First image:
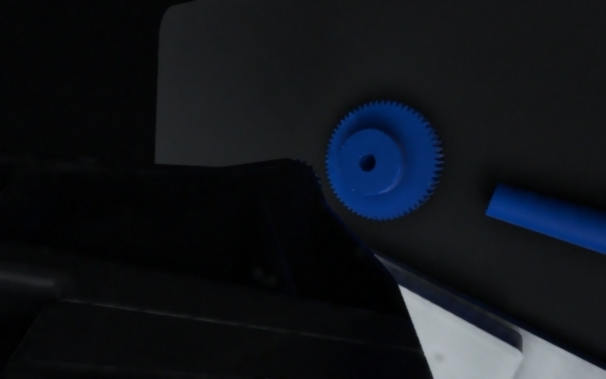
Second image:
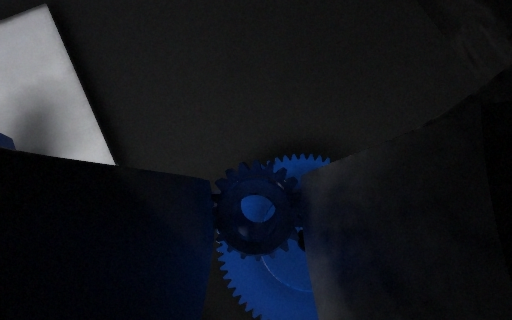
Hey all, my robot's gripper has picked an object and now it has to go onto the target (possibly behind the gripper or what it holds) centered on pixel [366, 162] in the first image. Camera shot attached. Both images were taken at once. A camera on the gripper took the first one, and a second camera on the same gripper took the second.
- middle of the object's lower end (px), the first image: (300, 183)
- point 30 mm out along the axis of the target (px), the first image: (336, 163)
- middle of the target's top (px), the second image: (310, 238)
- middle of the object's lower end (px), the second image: (258, 204)
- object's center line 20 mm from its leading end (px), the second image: (255, 217)
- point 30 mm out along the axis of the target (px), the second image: (330, 232)
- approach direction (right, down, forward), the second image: [-0.03, 0.25, 0.97]
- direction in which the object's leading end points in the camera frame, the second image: [0.04, 0.00, 1.00]
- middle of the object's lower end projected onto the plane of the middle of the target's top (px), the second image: (254, 218)
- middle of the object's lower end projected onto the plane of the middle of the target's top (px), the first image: (337, 178)
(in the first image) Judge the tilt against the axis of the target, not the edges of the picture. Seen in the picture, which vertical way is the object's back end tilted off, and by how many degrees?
Down, 13°
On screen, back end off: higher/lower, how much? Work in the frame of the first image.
Lower, 13°
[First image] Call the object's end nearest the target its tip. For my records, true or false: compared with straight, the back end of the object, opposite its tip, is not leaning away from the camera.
True
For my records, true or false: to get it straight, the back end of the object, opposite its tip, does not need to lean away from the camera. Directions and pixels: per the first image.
False
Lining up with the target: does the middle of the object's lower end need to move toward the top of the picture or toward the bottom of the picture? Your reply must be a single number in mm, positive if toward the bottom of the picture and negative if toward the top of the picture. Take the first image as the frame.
-7.3
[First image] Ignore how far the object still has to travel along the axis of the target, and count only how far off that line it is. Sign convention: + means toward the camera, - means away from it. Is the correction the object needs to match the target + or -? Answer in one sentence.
The correction is +.
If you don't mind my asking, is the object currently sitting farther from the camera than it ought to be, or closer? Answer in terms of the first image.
farther
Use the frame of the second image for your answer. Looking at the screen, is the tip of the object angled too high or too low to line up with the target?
Too high
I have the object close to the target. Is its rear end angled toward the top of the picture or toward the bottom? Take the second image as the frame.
Bottom
